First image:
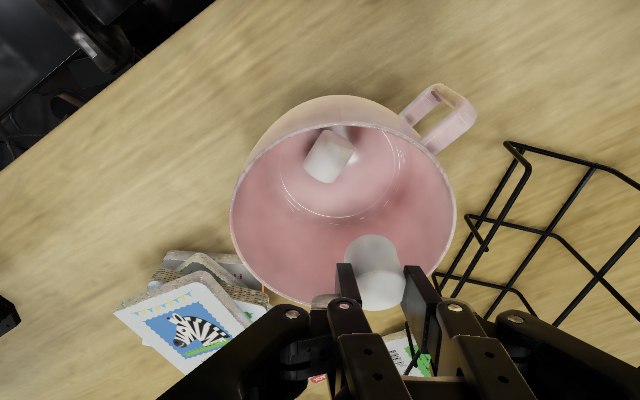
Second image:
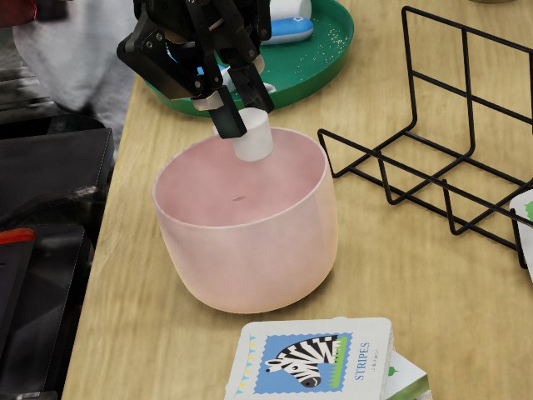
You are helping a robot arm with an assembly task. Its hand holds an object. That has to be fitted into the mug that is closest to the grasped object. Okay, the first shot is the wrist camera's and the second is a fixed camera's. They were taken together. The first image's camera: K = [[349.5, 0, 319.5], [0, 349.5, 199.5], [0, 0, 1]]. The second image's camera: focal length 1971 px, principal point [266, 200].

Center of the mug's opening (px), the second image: [240, 180]
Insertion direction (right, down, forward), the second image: [0.19, 0.82, 0.55]
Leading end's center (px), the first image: [368, 252]
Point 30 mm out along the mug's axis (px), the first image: [343, 262]
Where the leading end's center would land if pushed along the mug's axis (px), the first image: [366, 235]
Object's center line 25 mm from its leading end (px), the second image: [248, 122]
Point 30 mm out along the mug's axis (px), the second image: [232, 144]
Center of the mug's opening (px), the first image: [341, 227]
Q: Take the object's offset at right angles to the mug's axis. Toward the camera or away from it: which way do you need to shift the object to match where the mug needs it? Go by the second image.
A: Toward
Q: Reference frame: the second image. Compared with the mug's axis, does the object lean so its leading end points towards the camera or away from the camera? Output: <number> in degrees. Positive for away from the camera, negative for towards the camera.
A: -1
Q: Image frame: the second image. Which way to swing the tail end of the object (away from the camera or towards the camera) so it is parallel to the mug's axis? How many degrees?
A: Towards, 1°
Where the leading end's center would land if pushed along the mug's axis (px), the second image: [258, 170]
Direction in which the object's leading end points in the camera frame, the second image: [0.16, 0.83, 0.53]
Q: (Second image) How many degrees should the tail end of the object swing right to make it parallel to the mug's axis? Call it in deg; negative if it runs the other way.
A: -2
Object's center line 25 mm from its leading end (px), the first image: [376, 286]
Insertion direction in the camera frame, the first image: [0.01, -0.51, 0.86]
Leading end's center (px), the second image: [254, 153]
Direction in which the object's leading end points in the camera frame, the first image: [-0.02, -0.52, 0.86]
